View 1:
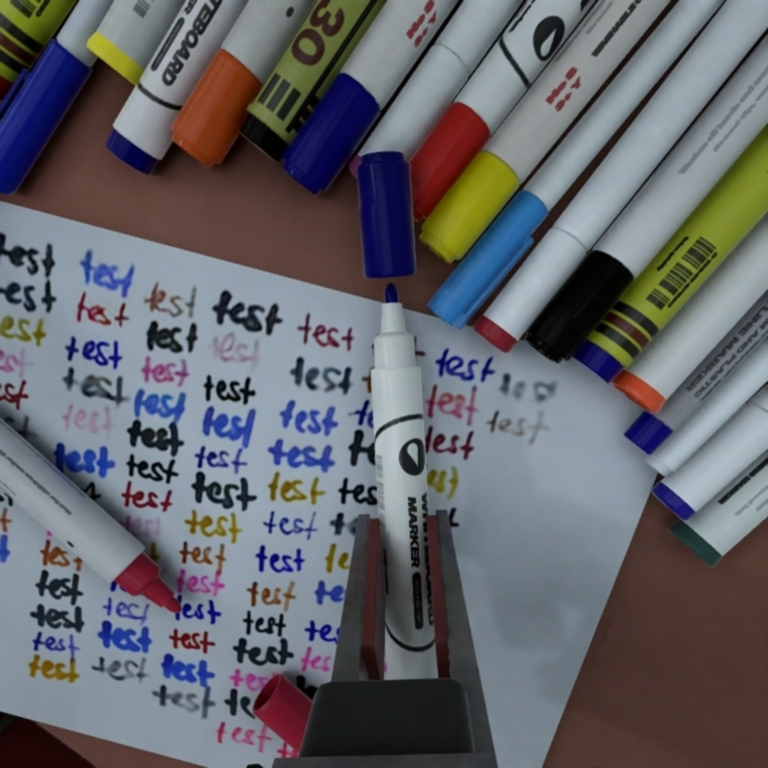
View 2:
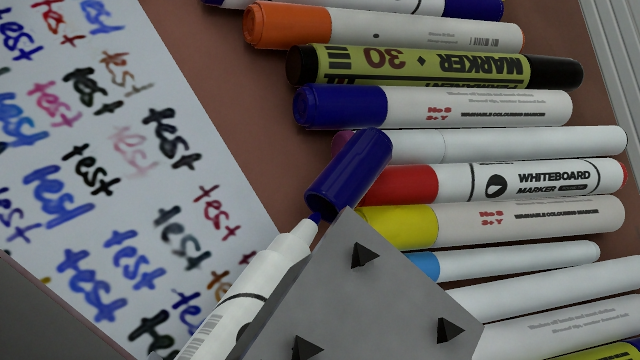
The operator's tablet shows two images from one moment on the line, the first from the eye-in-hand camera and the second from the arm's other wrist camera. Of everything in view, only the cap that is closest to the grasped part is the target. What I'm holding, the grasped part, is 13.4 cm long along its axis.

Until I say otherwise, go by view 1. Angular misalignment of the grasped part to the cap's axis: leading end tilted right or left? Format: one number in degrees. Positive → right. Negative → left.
0
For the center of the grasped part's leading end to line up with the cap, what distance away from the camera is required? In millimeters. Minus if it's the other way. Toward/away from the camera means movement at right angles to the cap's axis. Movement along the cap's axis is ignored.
-0.2
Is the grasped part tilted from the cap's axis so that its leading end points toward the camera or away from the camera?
away
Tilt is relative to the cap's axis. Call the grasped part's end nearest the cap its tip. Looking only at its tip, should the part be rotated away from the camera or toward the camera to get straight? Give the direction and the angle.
Toward the camera, 14°
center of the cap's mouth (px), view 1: (390, 275)
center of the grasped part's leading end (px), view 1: (390, 282)
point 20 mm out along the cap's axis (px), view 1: (394, 338)
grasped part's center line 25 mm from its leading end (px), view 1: (395, 361)
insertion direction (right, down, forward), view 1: [-0.07, -0.96, -0.27]
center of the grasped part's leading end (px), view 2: (319, 212)
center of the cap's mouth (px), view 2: (322, 208)
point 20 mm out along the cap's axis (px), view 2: (287, 252)
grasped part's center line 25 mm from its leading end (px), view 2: (281, 264)
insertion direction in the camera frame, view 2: [0.57, -0.68, 0.46]
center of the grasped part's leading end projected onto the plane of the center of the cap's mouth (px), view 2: (322, 208)
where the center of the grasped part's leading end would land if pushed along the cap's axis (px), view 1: (390, 275)
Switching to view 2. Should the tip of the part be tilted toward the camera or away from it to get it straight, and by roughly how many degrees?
Toward the camera, 14°
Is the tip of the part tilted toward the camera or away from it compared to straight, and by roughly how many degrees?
Away from the camera, 14°
